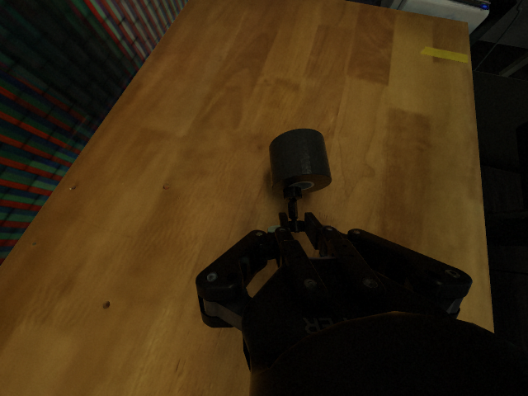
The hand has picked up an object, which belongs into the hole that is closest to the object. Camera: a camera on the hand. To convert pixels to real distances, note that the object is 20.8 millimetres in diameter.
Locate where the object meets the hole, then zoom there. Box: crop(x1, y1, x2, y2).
crop(240, 160, 340, 260)
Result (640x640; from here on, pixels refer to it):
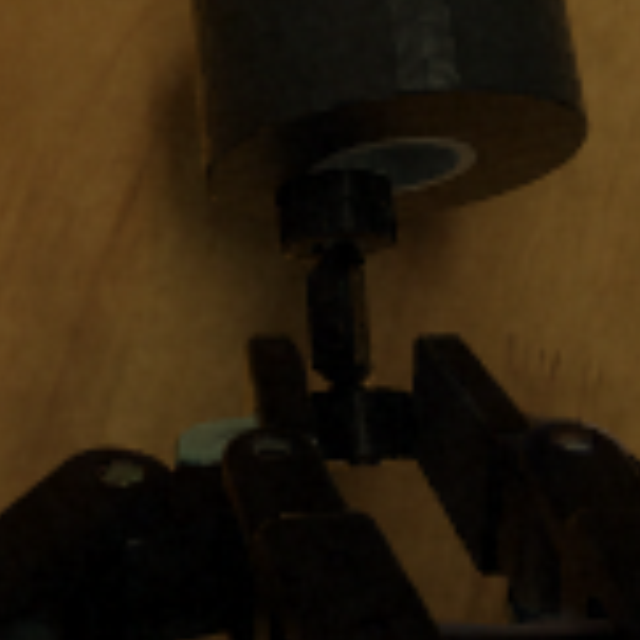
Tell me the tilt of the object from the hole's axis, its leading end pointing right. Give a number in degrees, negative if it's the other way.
+2
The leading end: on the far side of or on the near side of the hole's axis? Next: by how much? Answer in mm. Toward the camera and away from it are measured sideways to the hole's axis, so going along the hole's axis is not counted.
Hard to tell from this view: probably between 6.0 mm to the near side and 7.0 mm to the far side. A closer look or another angle would help.
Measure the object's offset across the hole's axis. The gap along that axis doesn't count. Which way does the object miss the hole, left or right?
left
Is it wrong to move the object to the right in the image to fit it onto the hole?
No
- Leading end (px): x=332, y=186
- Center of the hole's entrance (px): x=390, y=169
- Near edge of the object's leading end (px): x=328, y=166
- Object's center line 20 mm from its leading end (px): x=341, y=295
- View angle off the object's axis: 71°
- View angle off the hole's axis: 71°
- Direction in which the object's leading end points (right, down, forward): [-0.03, -0.96, 0.28]
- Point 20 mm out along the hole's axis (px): x=404, y=279
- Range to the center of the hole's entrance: 18.1 cm
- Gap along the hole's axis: 1.3 mm
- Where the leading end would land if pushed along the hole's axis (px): x=331, y=179
